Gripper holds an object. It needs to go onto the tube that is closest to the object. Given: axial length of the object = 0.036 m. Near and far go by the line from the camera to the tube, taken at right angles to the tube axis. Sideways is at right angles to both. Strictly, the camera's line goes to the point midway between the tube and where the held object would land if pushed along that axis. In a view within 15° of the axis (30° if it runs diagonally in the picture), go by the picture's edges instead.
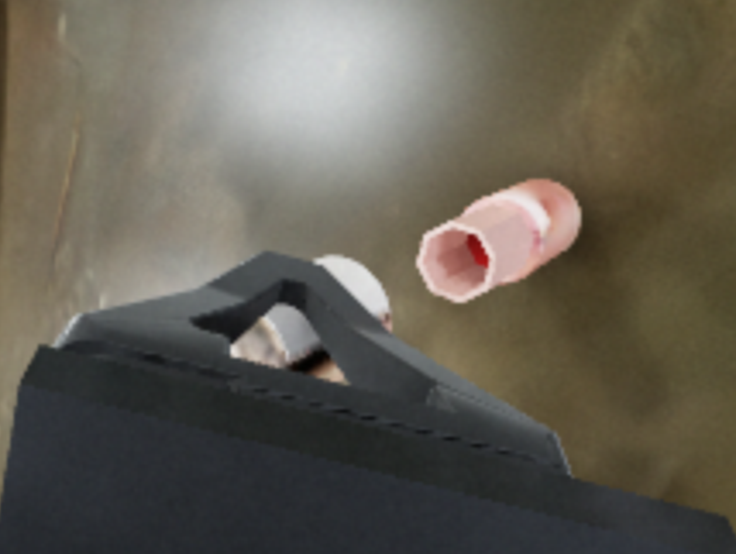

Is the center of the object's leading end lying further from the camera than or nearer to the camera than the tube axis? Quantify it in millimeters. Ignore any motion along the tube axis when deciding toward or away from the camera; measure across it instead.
Further, 14 mm
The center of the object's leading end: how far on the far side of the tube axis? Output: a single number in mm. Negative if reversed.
14
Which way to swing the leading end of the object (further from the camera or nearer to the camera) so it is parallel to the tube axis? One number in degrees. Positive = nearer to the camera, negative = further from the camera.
-8.6
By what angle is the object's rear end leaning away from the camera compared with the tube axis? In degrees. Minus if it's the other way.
8.6
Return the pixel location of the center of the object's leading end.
(343, 311)
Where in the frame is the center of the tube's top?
(455, 261)
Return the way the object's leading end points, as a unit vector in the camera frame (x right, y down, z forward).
[0.65, -0.22, 0.73]
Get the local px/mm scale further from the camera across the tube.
3.7
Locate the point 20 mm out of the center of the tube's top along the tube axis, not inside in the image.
(424, 277)
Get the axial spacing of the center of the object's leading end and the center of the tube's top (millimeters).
36 mm
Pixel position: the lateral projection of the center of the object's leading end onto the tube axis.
(396, 292)
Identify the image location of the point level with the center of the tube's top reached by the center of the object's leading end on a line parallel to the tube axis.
(407, 279)
